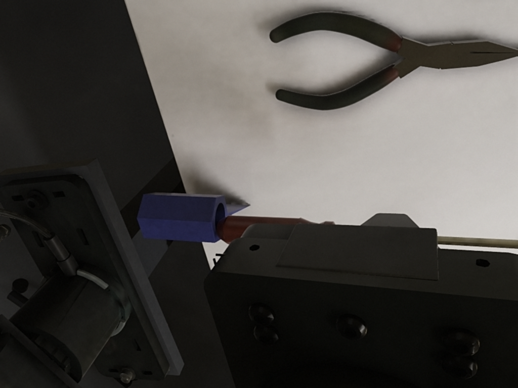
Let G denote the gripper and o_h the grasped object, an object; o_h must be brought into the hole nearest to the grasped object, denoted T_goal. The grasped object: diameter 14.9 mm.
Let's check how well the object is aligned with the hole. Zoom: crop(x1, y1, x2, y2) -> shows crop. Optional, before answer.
crop(170, 180, 270, 280)
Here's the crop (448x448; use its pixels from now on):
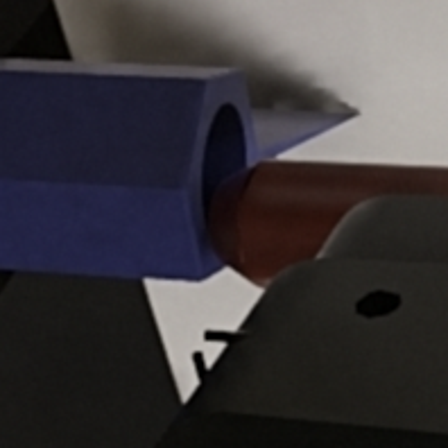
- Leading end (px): [222, 219]
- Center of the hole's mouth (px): [224, 172]
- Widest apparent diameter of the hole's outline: 142 px
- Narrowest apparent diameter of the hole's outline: 45 px
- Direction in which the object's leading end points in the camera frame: [-0.92, -0.01, 0.40]
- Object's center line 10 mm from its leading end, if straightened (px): [306, 225]
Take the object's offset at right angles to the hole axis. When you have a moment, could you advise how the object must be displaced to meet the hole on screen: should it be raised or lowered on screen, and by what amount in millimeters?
Raised, 5.4 mm
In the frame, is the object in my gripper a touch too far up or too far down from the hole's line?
down
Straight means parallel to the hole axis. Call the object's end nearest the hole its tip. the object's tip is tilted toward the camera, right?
no
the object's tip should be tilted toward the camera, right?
yes
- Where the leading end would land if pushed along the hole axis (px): [214, 219]
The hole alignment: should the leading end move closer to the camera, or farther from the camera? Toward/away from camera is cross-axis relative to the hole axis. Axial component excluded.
Farther
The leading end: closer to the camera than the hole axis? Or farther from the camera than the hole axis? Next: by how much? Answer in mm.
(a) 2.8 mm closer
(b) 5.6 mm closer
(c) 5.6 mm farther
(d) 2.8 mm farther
a
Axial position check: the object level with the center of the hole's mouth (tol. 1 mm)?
Yes
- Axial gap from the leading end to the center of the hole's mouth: 1.0 mm
